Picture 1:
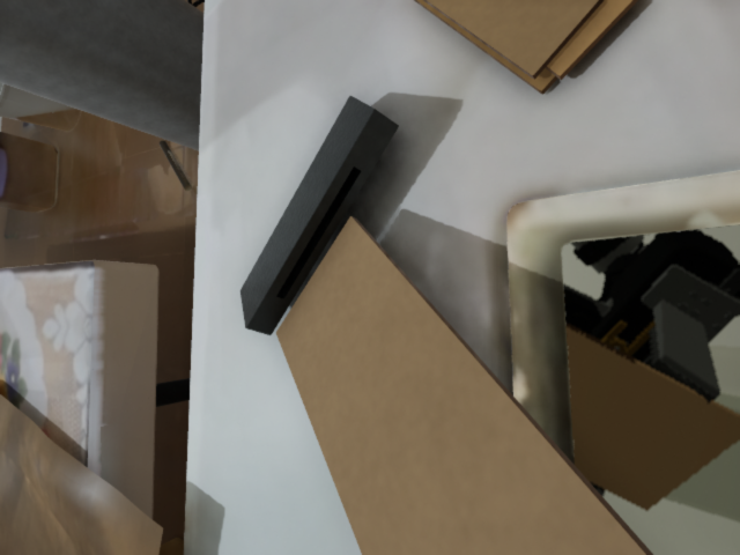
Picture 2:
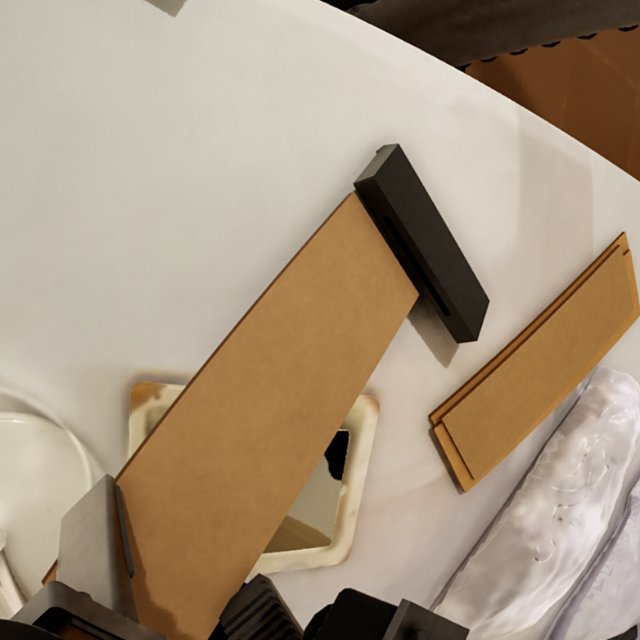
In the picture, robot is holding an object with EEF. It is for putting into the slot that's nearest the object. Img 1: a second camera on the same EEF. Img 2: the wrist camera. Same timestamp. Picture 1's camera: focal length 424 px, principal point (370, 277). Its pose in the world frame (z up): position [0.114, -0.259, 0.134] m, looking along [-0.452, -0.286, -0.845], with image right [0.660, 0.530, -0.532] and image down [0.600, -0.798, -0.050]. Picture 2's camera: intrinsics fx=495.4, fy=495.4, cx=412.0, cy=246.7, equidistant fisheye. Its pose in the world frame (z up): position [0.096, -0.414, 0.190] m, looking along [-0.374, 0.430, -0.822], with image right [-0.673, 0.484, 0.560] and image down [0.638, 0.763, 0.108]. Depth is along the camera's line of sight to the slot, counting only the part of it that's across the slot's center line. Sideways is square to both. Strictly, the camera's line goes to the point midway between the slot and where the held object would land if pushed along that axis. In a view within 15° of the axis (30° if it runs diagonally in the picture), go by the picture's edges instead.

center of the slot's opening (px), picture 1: (316, 236)
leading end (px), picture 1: (314, 277)
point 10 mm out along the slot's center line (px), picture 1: (322, 247)
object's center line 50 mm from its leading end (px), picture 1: (361, 358)
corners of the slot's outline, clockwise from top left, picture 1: (353, 166), (361, 171), (283, 299), (276, 296)
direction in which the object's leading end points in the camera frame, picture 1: [-0.41, -0.54, 0.74]
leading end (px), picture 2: (386, 246)
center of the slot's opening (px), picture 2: (418, 269)
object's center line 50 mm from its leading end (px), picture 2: (330, 324)
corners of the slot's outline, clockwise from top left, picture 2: (381, 217), (388, 215), (451, 315), (445, 316)
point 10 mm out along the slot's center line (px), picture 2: (411, 283)
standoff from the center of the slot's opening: 0.7 mm
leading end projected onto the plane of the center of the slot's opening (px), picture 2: (386, 245)
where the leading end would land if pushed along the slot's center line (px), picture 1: (313, 277)
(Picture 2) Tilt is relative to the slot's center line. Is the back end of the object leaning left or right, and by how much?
Left, 4.2°
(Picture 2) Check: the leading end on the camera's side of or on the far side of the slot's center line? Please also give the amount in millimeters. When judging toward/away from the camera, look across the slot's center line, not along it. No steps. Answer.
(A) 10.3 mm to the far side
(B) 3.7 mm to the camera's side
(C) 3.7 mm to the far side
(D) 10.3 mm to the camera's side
B
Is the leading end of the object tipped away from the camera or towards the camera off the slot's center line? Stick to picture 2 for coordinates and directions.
towards
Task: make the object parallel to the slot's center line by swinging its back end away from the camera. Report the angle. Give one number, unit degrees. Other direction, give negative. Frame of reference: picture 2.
-5.2
